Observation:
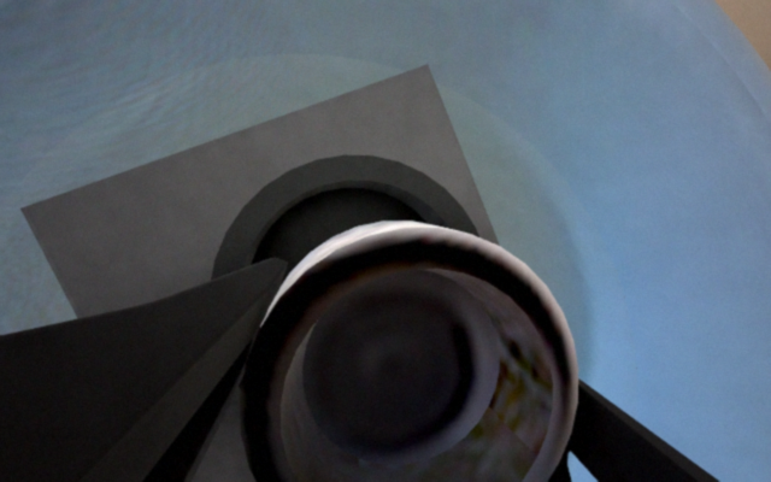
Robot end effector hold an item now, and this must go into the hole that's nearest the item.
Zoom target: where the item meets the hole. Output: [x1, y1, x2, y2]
[190, 22, 650, 482]
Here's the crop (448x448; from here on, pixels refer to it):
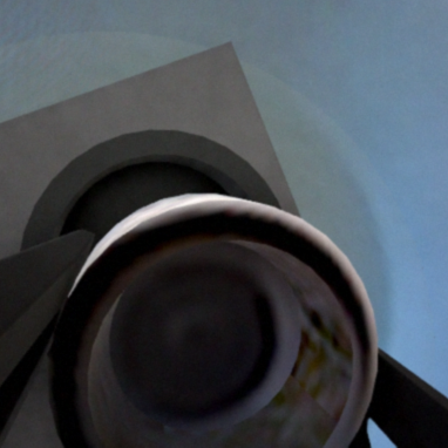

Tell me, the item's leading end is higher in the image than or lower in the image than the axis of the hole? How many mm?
lower, 9.9 mm

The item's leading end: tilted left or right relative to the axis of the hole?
right

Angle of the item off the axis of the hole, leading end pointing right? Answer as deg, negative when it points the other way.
3

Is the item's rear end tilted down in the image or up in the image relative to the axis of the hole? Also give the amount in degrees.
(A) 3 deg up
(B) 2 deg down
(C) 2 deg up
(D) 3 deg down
D

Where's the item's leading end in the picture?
[201, 322]

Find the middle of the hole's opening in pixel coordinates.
[166, 267]

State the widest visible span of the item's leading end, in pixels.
262 px

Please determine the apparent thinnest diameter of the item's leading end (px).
245 px

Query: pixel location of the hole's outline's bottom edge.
[166, 380]

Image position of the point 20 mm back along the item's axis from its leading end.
[224, 368]

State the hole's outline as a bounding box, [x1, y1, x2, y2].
[46, 154, 271, 379]

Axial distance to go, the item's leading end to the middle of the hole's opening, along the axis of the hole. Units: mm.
Hard to tell from nearly end-on: roughly 12 to 23 mm. A look from the side would settle it.

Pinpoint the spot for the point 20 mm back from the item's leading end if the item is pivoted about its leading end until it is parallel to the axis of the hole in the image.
[232, 361]
